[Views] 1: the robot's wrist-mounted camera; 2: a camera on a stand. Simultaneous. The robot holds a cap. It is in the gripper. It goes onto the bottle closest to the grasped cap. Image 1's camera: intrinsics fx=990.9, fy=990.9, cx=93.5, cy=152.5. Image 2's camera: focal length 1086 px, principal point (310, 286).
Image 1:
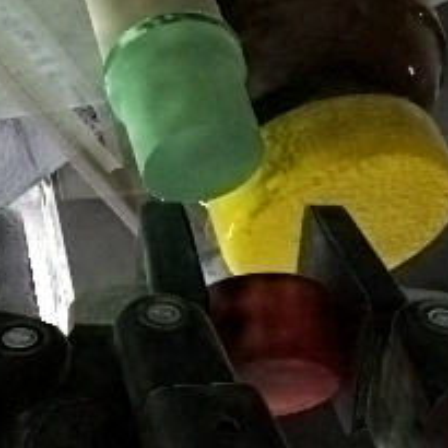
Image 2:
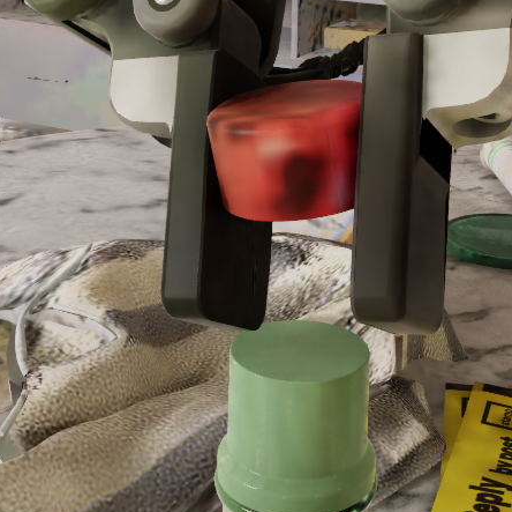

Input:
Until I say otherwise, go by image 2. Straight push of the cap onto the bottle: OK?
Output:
No. Tilt the cap's back end 9° right, pivoting on its leading end. Move the cap 4.0 mm away from the camera. Then push it straight on.
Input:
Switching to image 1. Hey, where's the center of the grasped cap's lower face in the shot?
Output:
(254, 309)
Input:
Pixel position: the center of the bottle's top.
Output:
(204, 164)
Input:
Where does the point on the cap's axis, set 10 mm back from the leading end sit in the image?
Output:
(262, 368)
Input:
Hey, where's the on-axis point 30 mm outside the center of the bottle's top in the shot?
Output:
(253, 316)
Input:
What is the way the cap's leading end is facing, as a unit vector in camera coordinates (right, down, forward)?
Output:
[-0.03, -0.80, 0.60]
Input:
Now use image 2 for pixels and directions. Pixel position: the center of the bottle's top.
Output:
(300, 348)
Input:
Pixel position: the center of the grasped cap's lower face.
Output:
(307, 191)
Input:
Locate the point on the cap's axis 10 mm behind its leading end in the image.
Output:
(297, 122)
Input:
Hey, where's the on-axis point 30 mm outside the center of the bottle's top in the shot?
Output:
(305, 160)
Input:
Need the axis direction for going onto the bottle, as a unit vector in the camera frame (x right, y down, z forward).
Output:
[-0.03, 0.92, 0.40]
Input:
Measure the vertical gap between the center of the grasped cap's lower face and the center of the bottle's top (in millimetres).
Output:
26.8
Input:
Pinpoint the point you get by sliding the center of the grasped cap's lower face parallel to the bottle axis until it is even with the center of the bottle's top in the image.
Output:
(301, 360)
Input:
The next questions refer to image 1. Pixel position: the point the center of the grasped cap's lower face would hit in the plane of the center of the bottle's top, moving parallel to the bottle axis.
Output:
(210, 177)
